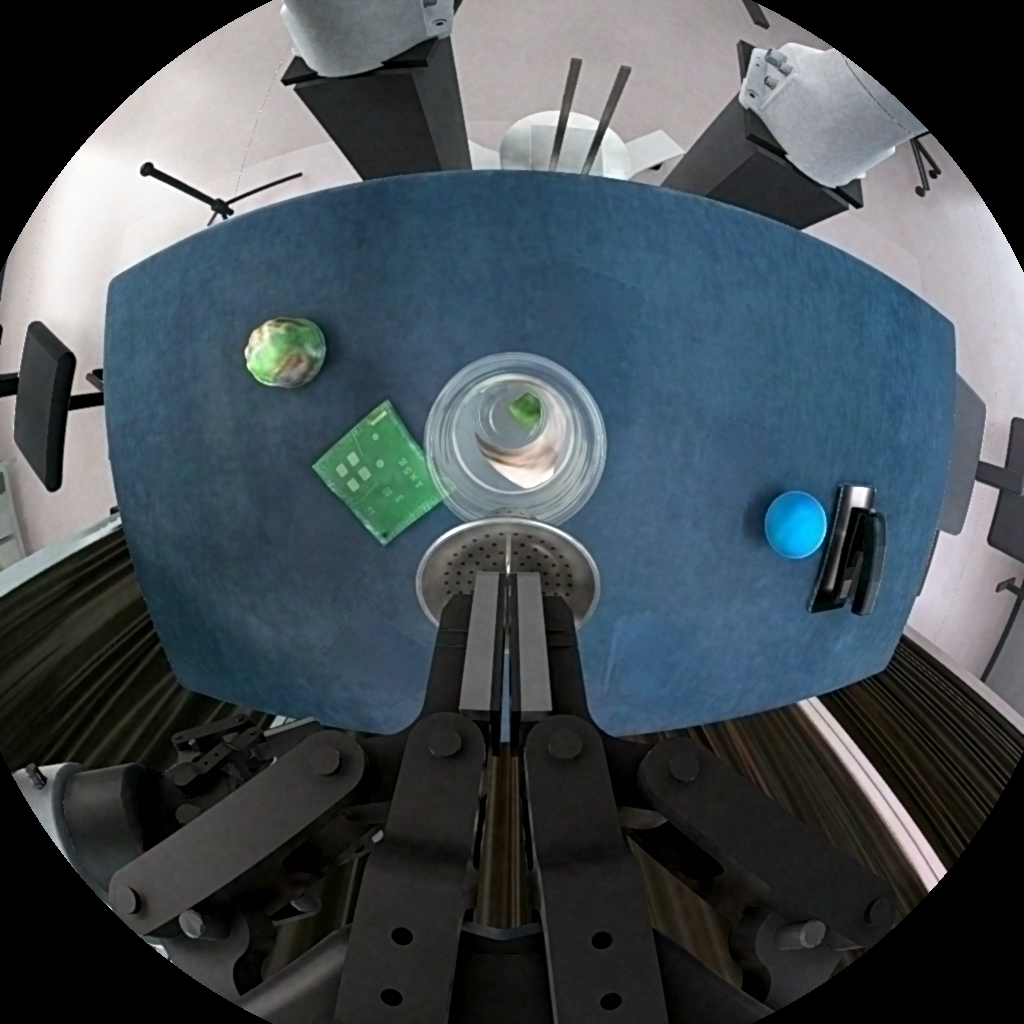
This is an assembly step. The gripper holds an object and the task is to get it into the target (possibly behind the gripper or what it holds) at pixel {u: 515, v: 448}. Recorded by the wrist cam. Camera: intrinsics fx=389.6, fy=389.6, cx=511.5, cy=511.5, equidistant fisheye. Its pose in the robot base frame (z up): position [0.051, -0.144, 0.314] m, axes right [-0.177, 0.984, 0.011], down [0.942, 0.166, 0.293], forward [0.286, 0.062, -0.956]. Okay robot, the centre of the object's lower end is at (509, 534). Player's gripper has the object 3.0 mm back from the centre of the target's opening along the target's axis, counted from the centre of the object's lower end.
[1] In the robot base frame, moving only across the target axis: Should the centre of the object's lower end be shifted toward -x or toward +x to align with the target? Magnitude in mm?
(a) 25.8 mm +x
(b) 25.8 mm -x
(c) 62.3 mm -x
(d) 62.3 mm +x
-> b
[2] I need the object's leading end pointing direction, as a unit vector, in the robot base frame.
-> [-0.25, -0.02, -0.97]
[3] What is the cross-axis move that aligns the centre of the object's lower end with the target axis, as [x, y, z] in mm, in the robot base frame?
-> [-25.8, -2.8, 0.0]
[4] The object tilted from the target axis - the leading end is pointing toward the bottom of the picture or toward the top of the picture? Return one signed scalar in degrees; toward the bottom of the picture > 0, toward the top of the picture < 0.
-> -14
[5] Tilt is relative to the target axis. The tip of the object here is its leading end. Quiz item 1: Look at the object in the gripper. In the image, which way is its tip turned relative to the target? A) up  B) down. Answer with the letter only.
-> A
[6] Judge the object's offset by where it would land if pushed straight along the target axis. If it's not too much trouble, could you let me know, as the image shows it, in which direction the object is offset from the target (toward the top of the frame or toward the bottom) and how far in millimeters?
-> Toward the bottom of the frame, 25.9 mm
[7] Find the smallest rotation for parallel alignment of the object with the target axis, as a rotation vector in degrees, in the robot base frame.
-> [1, -14, 0]
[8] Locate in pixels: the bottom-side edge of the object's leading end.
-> (509, 562)
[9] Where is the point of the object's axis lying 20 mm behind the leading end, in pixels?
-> (508, 578)
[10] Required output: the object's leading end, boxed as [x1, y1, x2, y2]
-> [475, 505, 544, 561]
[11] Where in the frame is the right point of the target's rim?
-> (597, 449)
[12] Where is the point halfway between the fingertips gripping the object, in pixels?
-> (506, 619)
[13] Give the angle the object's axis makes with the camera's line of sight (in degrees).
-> 35
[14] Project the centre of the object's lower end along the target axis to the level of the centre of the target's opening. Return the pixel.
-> (509, 531)
